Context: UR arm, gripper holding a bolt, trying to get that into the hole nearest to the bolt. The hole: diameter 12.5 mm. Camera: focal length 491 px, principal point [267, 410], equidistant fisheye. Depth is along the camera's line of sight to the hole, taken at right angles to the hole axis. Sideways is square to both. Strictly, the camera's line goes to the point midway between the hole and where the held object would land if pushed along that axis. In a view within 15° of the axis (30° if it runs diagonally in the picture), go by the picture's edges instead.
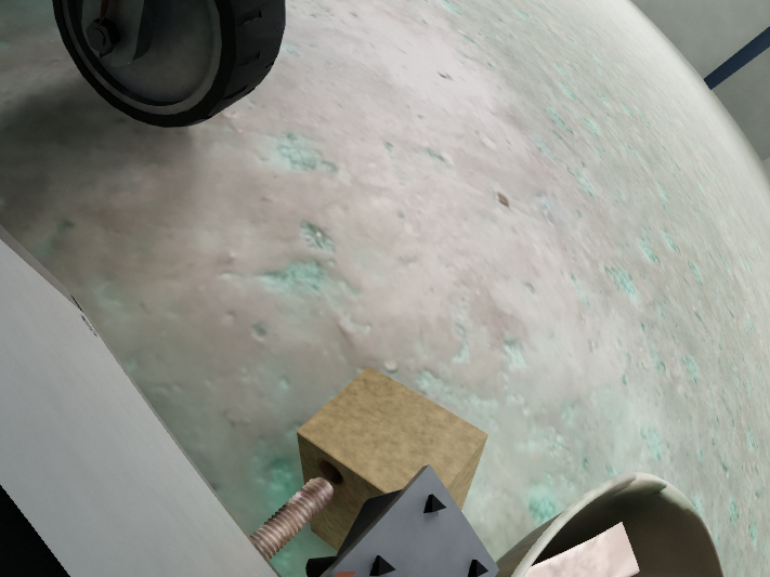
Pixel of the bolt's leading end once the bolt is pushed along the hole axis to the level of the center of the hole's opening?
[333, 478]

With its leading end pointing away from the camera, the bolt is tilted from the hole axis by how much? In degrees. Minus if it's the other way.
3

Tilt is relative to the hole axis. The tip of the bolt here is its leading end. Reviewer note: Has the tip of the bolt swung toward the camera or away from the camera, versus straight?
The tip has swung 3° away from the camera.

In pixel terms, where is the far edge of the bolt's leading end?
[321, 489]

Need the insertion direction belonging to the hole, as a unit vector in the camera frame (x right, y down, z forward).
[0.71, -0.59, 0.38]

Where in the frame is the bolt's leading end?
[325, 485]

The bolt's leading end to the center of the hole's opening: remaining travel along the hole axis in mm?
4.7 mm

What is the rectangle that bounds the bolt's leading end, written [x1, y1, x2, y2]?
[315, 476, 334, 495]

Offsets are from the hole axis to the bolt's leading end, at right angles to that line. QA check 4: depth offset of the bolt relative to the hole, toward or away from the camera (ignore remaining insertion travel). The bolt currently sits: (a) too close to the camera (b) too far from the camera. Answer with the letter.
b

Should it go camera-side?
Yes.

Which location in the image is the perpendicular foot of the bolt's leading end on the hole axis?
[323, 480]

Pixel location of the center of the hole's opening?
[331, 472]

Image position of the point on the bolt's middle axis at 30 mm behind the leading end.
[271, 536]

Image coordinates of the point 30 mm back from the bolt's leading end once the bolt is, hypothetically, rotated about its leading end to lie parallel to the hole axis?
[271, 537]

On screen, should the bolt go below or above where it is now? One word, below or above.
above

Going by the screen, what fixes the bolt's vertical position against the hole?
Bring it higher
